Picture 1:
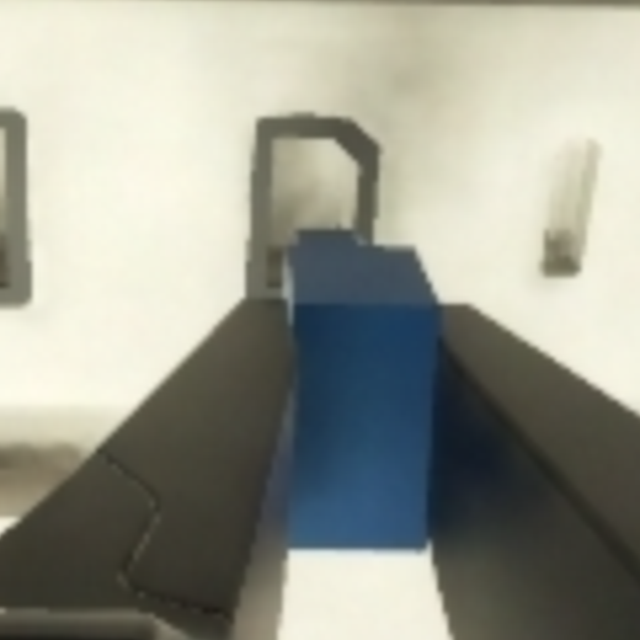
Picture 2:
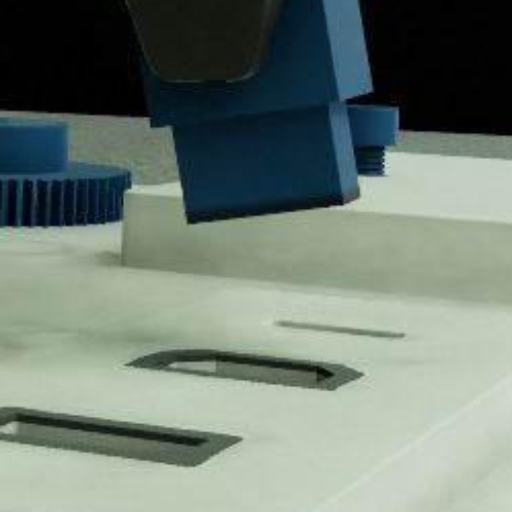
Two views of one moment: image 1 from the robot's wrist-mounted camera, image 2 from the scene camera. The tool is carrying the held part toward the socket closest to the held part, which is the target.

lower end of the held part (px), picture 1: (336, 314)
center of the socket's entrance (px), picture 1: (312, 213)
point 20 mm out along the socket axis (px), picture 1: (337, 311)
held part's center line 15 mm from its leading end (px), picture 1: (350, 376)
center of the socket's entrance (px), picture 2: (249, 366)
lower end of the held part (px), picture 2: (278, 208)
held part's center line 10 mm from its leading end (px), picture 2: (263, 114)
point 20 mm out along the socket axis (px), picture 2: (257, 176)
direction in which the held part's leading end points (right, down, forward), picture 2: [0.16, 0.99, -0.01]
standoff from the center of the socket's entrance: 16.7 mm
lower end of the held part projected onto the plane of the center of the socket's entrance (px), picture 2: (272, 368)
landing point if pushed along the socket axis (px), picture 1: (316, 232)
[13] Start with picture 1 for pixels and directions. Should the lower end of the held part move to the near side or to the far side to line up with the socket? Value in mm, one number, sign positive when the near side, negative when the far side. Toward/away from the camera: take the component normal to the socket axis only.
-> +2.4
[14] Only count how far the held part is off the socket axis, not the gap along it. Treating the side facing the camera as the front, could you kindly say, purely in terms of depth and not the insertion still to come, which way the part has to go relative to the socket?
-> Toward the front
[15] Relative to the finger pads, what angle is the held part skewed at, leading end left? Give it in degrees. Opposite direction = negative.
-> 0
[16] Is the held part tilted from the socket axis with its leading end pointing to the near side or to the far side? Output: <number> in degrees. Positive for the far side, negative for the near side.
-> +12
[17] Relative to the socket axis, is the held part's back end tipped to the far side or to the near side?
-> near side
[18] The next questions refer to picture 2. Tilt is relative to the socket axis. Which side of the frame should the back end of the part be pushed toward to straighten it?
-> Right
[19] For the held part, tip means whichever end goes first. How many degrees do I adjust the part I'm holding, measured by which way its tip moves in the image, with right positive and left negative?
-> -12°
